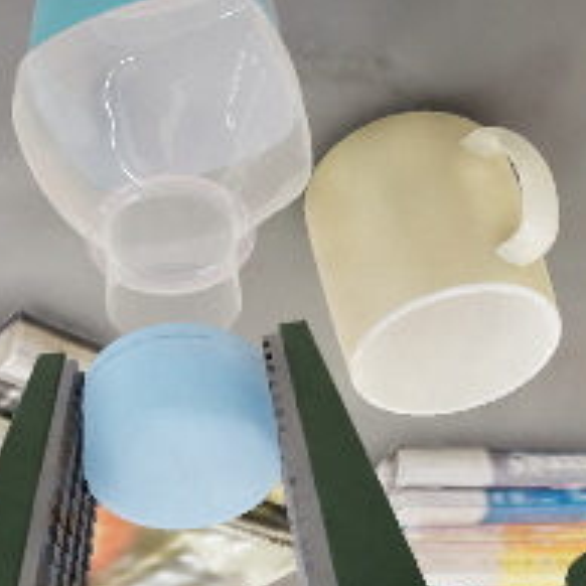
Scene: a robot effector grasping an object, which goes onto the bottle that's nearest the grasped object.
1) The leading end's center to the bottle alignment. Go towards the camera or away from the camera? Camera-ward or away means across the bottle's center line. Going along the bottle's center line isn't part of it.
Away
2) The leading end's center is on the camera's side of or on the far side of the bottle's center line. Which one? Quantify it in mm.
Camera's side, 3.6 mm
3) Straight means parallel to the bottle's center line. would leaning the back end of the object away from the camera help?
yes
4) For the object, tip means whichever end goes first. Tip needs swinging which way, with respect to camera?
Toward the camera.
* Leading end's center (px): (177, 389)
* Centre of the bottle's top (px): (170, 240)
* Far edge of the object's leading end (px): (181, 449)
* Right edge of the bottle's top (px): (256, 236)
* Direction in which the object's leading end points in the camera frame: [-0.06, -0.50, 0.86]
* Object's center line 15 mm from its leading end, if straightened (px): (181, 466)
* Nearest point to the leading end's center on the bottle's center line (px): (178, 401)
